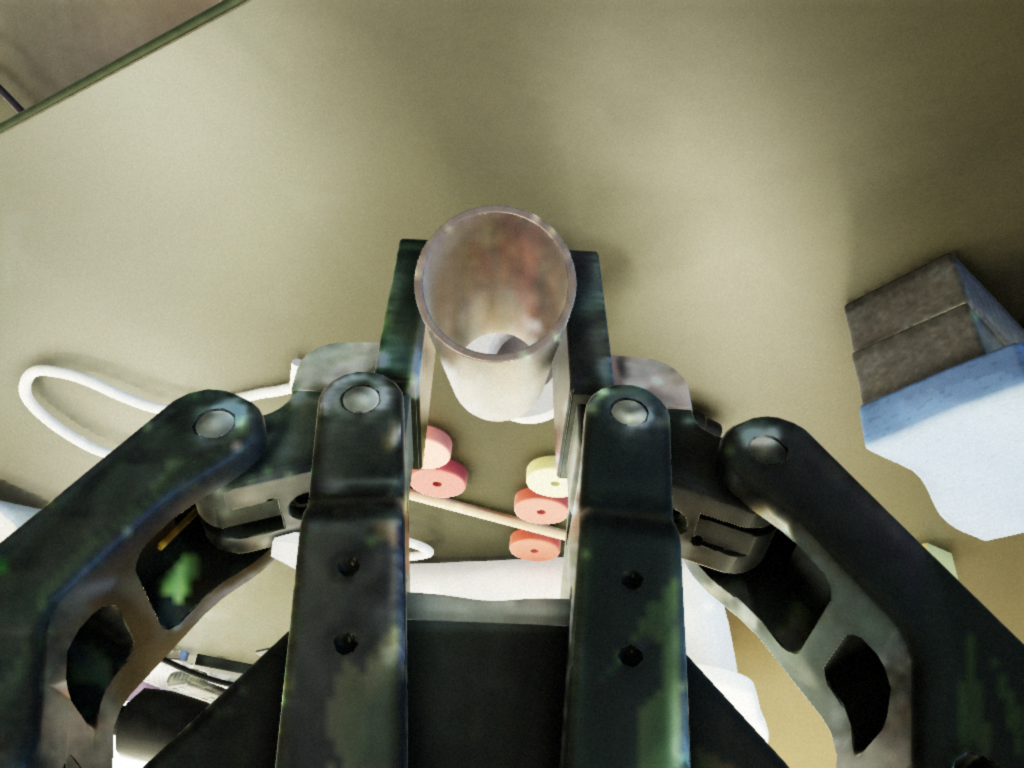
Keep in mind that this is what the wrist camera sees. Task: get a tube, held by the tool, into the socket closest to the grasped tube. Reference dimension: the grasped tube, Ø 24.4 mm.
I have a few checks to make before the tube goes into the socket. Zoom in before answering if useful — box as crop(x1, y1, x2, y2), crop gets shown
crop(340, 310, 590, 560)
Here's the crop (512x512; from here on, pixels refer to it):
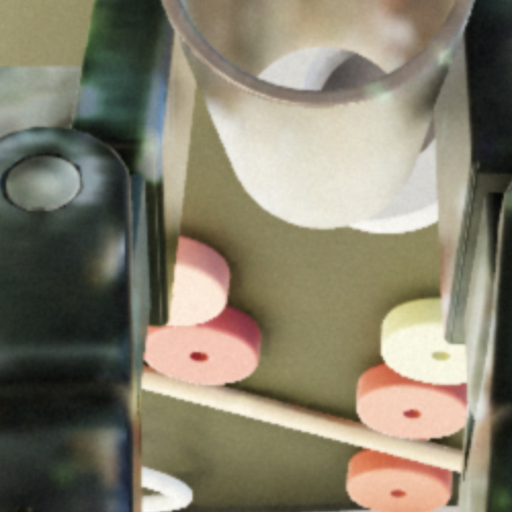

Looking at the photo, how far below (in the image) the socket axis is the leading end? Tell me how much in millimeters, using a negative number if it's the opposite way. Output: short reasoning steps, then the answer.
Leading end at x=323, y=132, socket at x=374, y=98
Gap along the axis ≈ 103.6 mm
Pushed straight in, it lands at x=377, y=192
Its miss has a component of 94.7 px down in the image
Scale that way ≈ 5.3 px/mm
Offset = 94.7 / 5.3 = 17.9 mm
Final answer: 17.9

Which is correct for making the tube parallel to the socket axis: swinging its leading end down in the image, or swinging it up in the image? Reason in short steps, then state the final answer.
Leading end at x=323, y=132
50 mm back along its center line: x=321, y=51
If it were straight, that would be at x=273, y=75
The difference has a component of 23.6 px up in the image
At about 10.29 px/mm, that's 23.6 / 10.29 = 2.3 mm
Its back end leans asin(2.3 / 50) = 3° that way, so its leading end points down in the image
Final answer: up

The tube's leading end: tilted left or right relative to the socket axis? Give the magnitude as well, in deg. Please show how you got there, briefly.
Leading end at x=323, y=132
50 mm back along its center line: x=321, y=51
If it were straight, that would be at x=273, y=75
The difference has a component of 48.1 px right
At about 10.33 px/mm, that's 48.1 / 10.33 = 4.7 mm
Its back end leans asin(4.7 / 50) = 5° that way, so its leading end points left
Final answer: 5° left

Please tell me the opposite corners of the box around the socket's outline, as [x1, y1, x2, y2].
[302, 26, 447, 170]
